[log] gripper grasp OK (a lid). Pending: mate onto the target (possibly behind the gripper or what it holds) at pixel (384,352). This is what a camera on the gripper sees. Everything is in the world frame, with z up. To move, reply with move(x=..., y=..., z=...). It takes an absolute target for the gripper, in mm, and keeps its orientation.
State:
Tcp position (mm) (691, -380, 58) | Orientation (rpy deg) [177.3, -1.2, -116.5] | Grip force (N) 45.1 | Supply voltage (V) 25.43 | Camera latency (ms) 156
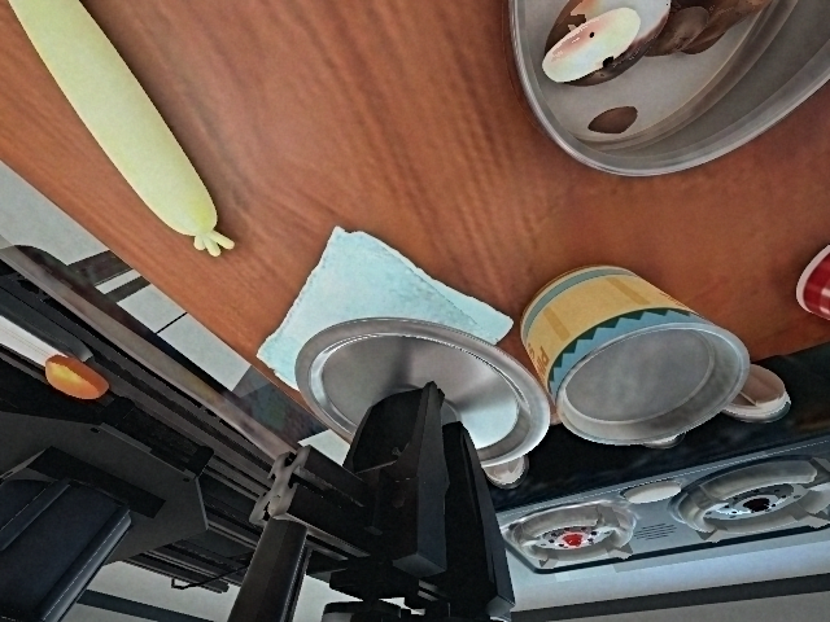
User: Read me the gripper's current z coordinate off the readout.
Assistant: 58 mm
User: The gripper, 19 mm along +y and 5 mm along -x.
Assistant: move(x=686, y=-361, z=58)
